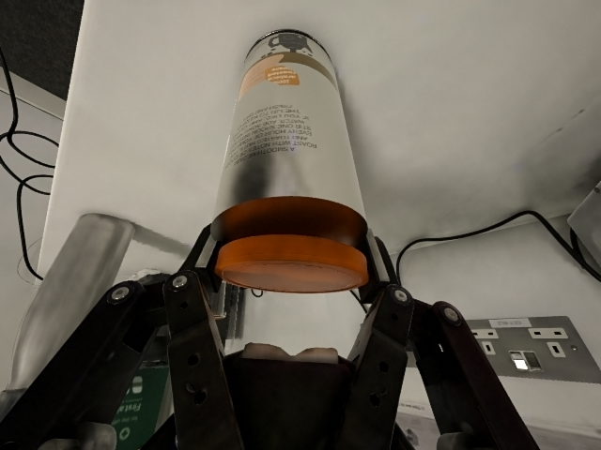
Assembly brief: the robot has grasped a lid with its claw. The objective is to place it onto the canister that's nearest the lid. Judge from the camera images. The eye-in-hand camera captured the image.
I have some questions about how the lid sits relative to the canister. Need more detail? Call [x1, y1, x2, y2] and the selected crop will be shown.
[70, 60, 400, 390]
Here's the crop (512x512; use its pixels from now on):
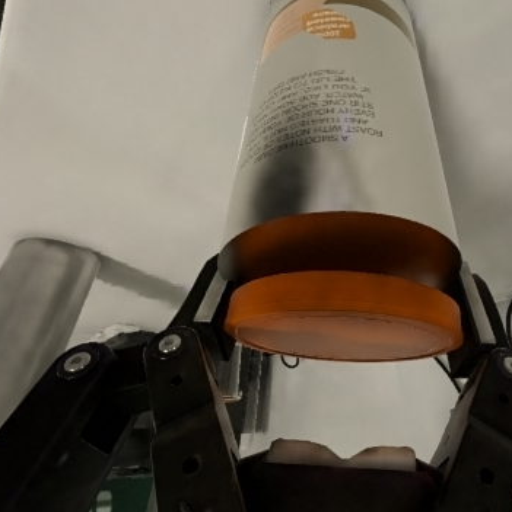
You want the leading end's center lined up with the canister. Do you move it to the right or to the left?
Left
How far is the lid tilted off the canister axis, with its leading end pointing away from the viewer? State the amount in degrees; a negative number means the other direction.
0
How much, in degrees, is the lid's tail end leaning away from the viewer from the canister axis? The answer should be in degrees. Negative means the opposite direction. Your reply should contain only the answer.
0
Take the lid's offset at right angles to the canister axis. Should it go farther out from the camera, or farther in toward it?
Farther in toward the camera, 16.2 mm.
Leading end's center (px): [345, 316]
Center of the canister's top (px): [342, 279]
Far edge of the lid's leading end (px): [345, 339]
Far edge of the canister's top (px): [343, 313]
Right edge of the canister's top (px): [456, 277]
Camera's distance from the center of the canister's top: 9.7 cm
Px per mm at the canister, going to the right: 3.2
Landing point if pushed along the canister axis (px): [345, 297]
